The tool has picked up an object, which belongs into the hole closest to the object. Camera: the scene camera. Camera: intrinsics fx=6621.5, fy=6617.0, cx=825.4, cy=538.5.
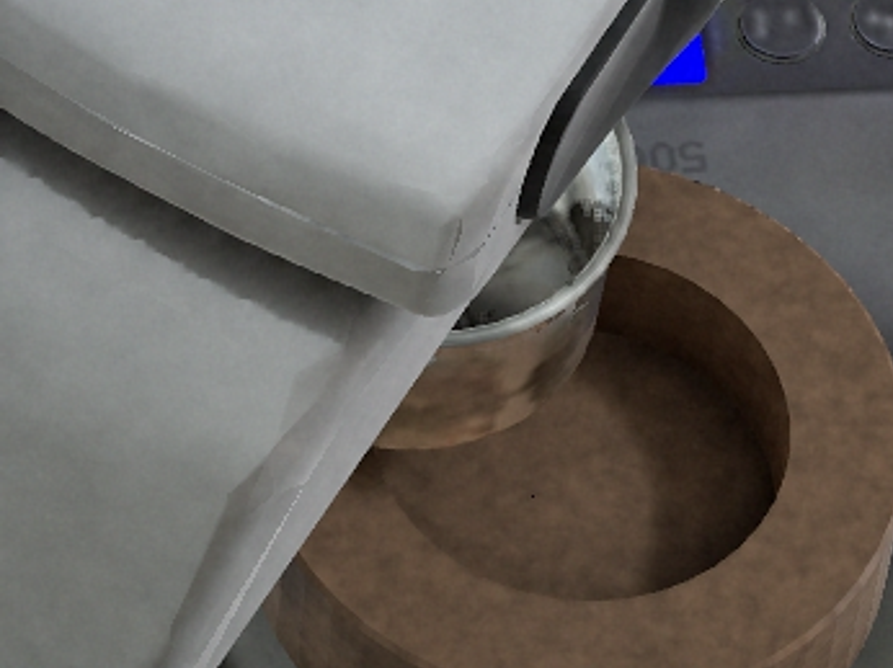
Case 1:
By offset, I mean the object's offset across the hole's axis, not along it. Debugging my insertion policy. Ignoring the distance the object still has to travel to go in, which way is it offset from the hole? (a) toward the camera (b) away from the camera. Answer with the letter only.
b
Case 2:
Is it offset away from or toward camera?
Away
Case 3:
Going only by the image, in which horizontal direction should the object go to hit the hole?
Rightward
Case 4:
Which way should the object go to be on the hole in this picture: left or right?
right
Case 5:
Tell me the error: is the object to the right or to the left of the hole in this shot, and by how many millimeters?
To the left, 19 millimeters
